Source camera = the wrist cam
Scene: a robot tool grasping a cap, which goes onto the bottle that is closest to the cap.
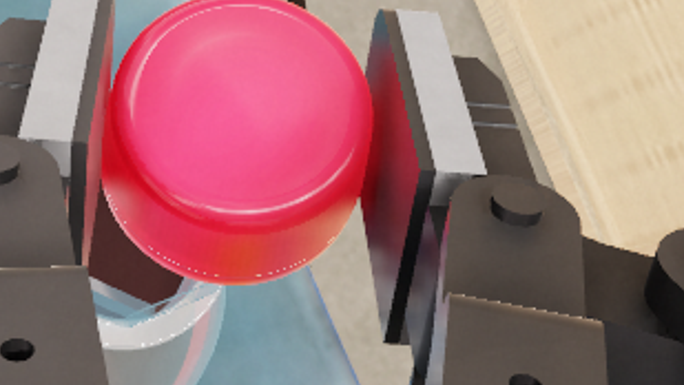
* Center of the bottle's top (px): (152, 211)
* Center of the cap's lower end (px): (231, 162)
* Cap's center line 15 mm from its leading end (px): (242, 110)
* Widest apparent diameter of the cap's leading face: 261 px
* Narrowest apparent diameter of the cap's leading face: 239 px
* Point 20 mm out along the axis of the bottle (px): (194, 180)

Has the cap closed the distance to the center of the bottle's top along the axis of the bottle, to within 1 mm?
No
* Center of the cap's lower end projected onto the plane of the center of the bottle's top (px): (207, 178)
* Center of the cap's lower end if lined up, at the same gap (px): (172, 196)

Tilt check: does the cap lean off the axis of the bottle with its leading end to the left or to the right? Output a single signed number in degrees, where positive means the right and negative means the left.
12

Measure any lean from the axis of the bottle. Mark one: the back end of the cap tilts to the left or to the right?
left

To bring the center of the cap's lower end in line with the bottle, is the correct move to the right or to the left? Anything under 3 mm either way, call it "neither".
Left

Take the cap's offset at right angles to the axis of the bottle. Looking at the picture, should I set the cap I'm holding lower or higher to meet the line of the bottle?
lower

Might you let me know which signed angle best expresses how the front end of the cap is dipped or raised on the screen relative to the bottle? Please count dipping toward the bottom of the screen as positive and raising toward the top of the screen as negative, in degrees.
+10°

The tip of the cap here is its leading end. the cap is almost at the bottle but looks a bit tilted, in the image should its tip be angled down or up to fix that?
its tip should be angled up.
